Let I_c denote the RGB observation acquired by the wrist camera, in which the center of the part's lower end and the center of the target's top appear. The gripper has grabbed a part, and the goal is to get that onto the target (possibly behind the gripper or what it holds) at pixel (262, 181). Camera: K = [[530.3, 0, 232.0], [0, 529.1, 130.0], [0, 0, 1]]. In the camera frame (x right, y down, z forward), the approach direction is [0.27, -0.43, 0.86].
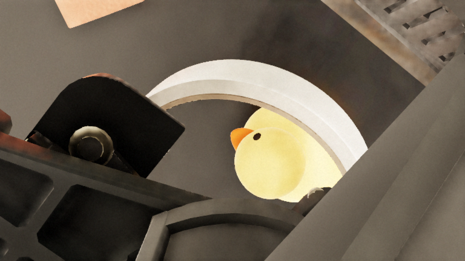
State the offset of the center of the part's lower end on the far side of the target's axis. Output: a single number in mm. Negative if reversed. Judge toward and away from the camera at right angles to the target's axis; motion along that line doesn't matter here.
-6.0
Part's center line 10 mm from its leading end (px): (236, 196)
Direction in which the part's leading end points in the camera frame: [0.26, -0.43, 0.87]
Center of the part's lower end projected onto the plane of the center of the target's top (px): (252, 162)
